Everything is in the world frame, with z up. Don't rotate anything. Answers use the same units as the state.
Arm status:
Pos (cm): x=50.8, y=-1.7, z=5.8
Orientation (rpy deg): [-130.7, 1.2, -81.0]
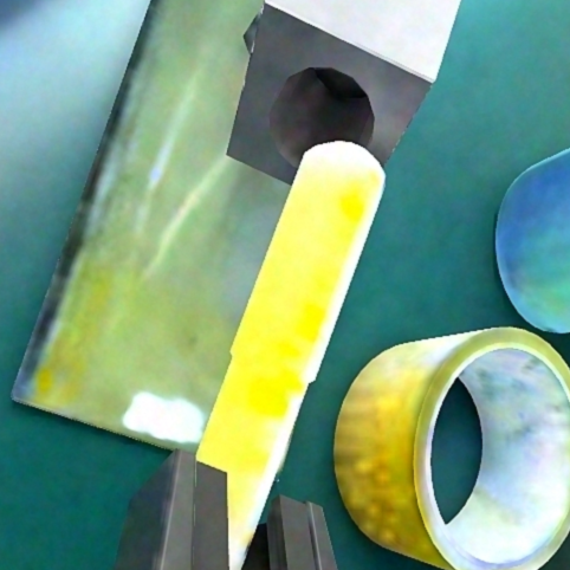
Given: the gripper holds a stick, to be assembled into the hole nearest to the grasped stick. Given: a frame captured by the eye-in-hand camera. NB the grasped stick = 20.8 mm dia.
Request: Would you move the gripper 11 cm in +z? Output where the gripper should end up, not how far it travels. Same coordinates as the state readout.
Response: x=50.8, y=-1.7, z=16.8

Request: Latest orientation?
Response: [-130.7, 1.2, -81.0]
